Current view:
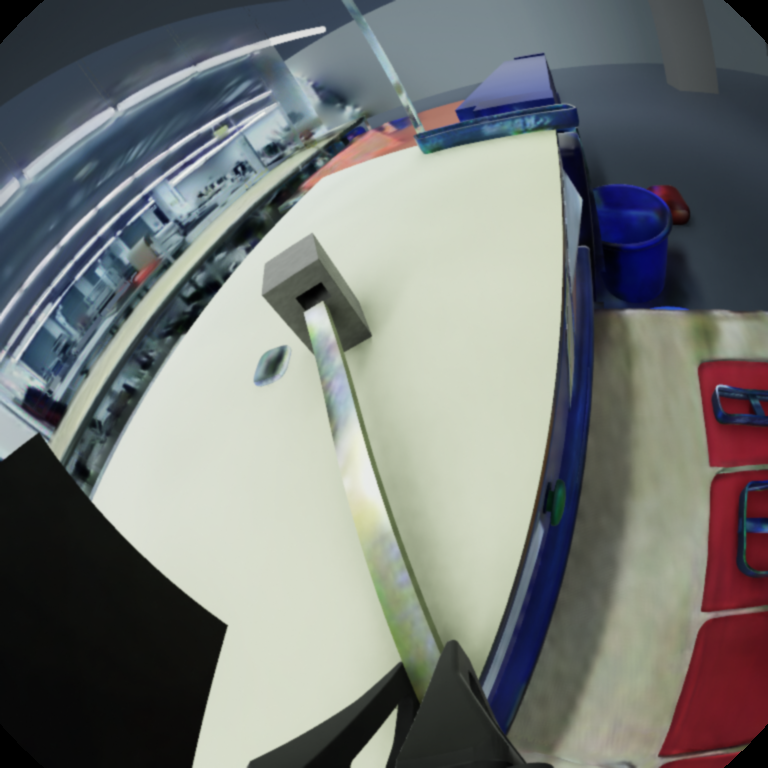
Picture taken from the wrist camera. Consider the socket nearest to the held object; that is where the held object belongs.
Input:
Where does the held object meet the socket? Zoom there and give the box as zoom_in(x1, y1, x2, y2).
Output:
zoom_in(250, 250, 370, 370)
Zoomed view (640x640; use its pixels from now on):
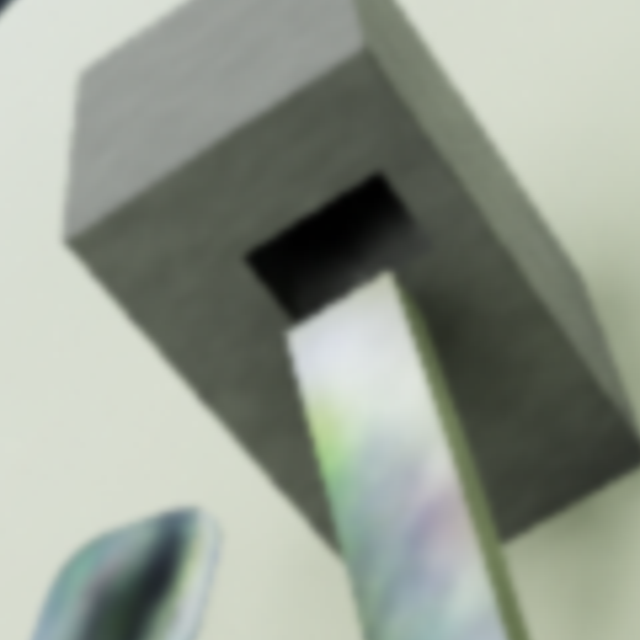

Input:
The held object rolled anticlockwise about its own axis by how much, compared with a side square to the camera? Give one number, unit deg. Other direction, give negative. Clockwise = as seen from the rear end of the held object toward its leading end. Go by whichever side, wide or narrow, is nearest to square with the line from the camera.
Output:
+17.2
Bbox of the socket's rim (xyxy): [241, 170, 435, 330]
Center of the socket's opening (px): (339, 252)

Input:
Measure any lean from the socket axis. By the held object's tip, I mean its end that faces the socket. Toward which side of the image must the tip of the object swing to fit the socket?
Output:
Right

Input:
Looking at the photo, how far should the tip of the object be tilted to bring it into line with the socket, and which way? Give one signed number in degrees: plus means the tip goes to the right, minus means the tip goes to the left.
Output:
4.1°
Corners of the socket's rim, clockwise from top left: (241, 256), (379, 170), (435, 248), (300, 330)
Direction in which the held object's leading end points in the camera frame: [-0.31, -0.73, 0.60]
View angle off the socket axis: 28.9°
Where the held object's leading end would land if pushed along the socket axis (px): (348, 293)
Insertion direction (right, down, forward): [-0.24, -0.67, 0.70]
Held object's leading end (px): (353, 322)
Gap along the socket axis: 7.3 mm
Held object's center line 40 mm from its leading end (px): (418, 538)

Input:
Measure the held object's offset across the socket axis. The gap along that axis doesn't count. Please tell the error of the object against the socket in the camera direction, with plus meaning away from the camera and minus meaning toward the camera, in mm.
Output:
+6.2 mm

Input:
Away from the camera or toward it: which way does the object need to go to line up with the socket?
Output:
toward

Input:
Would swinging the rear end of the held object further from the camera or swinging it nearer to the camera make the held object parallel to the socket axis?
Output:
Nearer

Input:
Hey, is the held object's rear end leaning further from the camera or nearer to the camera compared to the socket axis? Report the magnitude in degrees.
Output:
Further, 6.7°
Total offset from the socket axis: 6.2 mm
